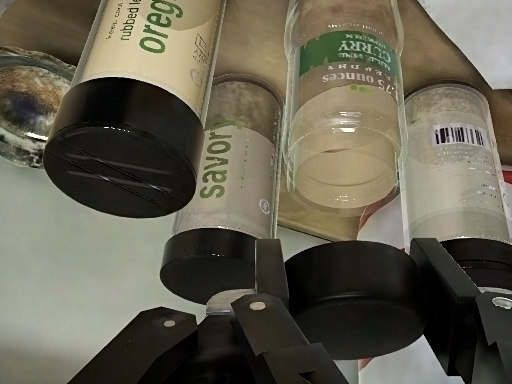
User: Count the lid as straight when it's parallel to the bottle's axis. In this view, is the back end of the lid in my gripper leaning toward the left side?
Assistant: No
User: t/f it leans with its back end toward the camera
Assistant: true
